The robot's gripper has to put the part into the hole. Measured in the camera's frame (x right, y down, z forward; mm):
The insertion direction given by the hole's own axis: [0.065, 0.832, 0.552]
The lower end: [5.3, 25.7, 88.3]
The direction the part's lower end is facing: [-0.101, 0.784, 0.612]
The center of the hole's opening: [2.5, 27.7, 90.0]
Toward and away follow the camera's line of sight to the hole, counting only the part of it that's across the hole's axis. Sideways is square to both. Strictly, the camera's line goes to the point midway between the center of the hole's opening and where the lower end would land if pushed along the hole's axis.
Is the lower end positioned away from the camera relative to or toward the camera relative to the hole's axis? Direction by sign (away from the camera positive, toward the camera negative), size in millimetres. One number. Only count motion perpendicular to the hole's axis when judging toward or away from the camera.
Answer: 0
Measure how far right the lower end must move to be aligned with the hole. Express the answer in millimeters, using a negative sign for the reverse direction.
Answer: -3
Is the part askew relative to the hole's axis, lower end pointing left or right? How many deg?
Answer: left, 9°
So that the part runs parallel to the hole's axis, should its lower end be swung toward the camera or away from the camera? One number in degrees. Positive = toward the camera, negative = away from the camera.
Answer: 5
